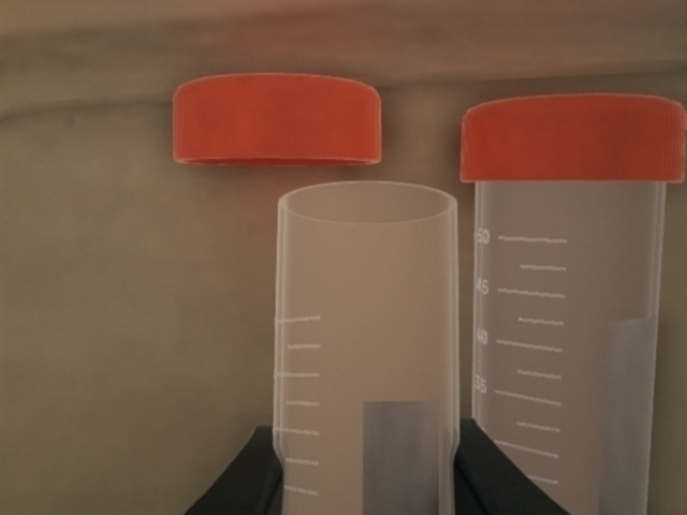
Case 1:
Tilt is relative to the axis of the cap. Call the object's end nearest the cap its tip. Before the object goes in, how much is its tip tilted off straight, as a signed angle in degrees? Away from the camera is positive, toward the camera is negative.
+15°
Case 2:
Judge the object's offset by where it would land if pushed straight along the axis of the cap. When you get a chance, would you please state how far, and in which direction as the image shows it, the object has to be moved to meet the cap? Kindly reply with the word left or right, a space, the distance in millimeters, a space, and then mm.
left 15.0 mm
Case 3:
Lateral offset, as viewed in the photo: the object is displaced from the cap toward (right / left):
Right
